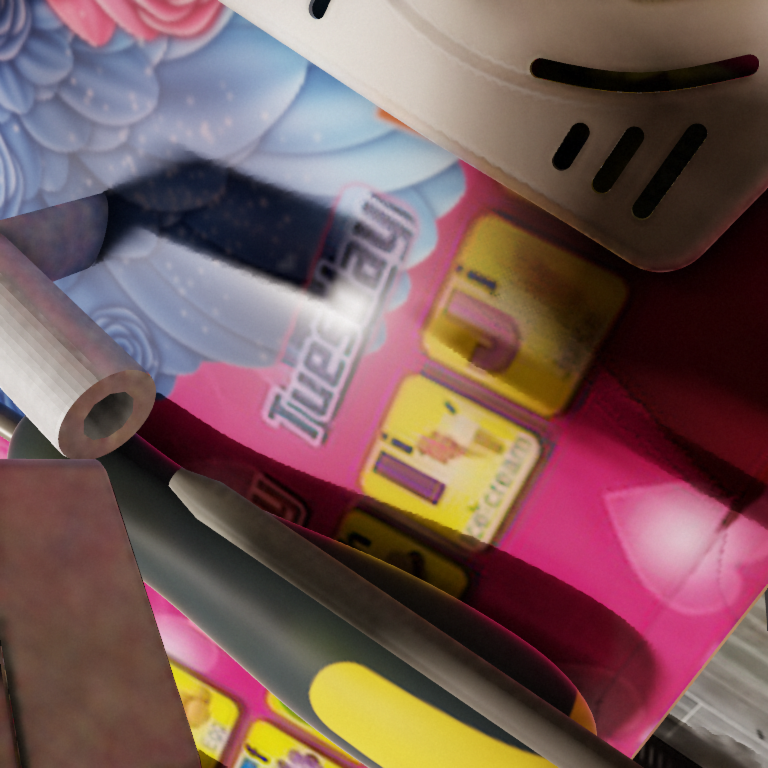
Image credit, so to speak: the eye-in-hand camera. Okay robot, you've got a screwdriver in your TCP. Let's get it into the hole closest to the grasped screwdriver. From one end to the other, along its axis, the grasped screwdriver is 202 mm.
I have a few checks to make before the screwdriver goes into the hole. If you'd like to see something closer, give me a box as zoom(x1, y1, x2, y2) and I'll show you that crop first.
zoom(0, 290, 320, 610)
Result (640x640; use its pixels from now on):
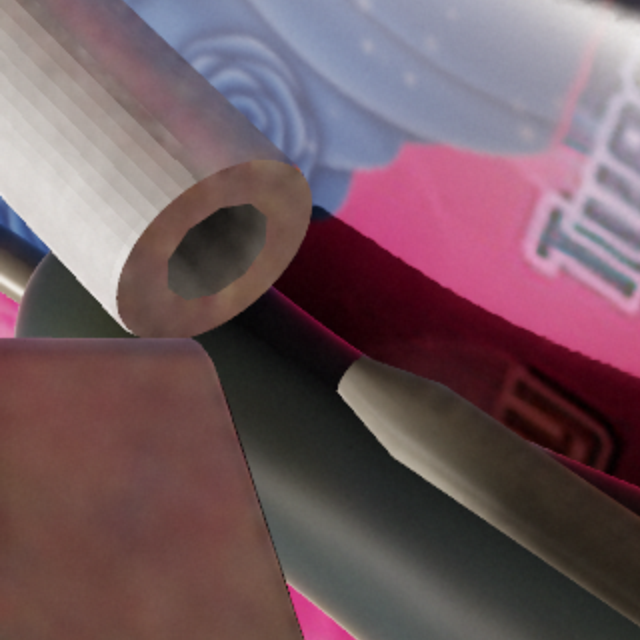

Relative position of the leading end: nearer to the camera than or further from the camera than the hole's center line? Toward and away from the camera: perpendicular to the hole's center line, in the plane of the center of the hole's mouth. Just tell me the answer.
further

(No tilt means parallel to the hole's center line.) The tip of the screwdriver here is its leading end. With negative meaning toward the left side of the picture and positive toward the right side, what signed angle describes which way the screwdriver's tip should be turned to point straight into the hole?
+10°

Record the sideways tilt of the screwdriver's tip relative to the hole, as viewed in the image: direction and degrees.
Left, 10°

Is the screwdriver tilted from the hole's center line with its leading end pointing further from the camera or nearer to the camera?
nearer

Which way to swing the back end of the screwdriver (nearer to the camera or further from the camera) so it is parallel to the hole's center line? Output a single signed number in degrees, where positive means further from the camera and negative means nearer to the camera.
-12
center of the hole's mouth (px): (218, 252)
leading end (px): (351, 374)
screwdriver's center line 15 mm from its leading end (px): (521, 491)
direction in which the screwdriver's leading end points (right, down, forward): [-0.83, -0.53, 0.15]
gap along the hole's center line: 13.0 mm
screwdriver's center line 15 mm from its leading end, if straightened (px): (487, 511)
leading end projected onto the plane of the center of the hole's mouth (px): (243, 265)
